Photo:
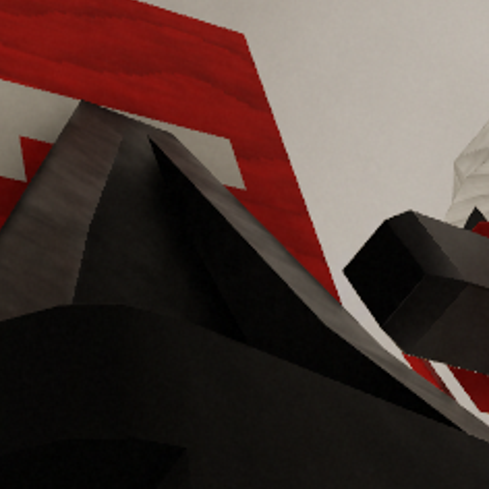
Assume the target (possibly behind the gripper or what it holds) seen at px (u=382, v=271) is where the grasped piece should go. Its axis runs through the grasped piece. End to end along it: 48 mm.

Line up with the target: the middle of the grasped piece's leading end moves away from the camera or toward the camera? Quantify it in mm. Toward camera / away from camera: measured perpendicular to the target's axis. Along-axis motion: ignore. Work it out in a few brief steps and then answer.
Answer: Leading end at [244, 228], target at [382, 271]
Gap along the axis ≈ 24.7 mm
Pushed straight on, it lands at [382, 270]
Its miss has a component of 0.3 px away from the camera
Scale that way ≈ 7.05 px/mm
Offset = 0.3 / 7.05 = 0.0 mm
So: 0.0 mm

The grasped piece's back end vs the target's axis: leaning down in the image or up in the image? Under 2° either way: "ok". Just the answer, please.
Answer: Down

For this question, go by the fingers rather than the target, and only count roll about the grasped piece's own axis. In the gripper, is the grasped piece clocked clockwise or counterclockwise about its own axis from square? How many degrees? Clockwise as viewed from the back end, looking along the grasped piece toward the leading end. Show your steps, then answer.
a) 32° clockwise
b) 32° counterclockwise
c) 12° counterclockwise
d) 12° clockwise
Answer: Across its leading end, its midline runs from [198, 80] to [303, 415]
Square in the fingers, that would run from [179, 104] to [329, 389]
So it's rolled about 12° clockwise
So: d

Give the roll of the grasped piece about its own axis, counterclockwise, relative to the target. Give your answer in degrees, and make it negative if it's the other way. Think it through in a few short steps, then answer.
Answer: Across its leading end, its midline runs from [198, 80] to [303, 415]
Matched to the target, that would run from [183, 98] to [324, 396]
So it's rolled about 9° clockwise
So: -9

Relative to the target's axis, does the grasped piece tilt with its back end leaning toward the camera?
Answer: No

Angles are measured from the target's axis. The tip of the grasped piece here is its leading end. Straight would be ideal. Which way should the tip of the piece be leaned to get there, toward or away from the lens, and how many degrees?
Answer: Away from the lens, 6°
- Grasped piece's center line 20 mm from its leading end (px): [95, 195]
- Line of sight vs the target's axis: 37°
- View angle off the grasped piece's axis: 50°
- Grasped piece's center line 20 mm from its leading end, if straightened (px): [111, 187]
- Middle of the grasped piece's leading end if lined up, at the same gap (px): [244, 229]
